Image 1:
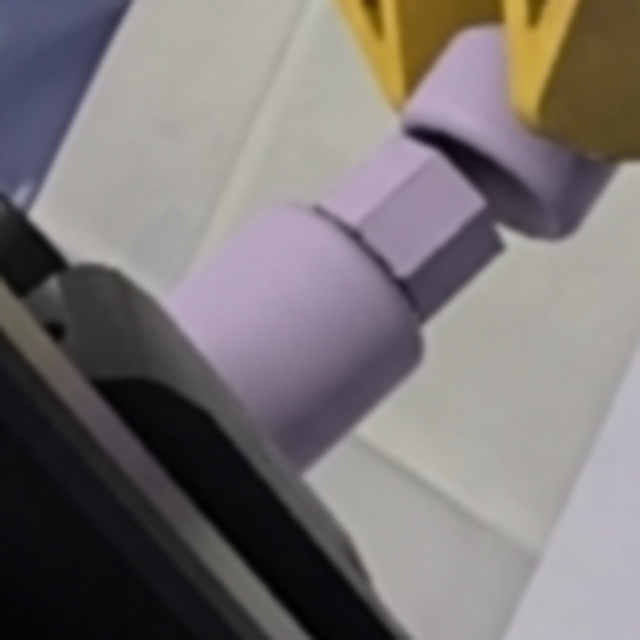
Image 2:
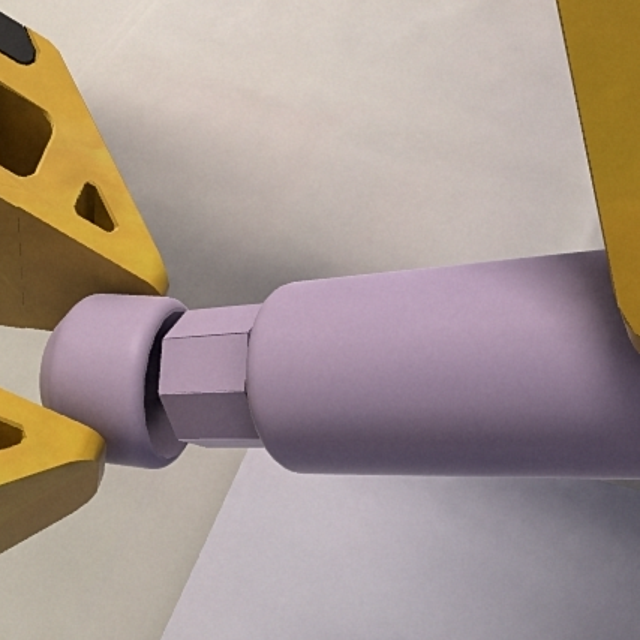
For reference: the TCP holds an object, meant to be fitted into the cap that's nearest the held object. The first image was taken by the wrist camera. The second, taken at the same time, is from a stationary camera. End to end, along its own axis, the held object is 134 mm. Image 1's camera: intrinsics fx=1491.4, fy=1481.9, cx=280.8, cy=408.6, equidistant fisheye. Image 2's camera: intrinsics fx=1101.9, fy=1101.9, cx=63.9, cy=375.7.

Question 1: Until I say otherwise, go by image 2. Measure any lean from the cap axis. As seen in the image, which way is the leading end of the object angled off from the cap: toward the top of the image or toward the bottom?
bottom
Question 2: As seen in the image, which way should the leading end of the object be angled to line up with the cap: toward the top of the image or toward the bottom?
top
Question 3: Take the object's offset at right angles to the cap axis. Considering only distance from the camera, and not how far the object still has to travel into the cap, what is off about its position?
It is too close to the camera
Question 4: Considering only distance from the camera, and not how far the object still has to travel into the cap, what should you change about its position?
Move it farther from the camera
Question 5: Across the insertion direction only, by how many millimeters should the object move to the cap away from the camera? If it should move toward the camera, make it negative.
+2.0 mm
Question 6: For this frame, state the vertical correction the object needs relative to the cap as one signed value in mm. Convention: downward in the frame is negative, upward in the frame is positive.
-0.9 mm
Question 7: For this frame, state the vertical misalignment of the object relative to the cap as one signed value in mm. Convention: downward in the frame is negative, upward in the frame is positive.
+0.9 mm
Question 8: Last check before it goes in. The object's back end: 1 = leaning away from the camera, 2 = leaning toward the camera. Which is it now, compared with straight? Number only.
2
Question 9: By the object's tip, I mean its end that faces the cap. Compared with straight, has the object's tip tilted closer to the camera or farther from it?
Farther from the camera.
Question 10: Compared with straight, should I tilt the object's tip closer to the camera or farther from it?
Closer to the camera.
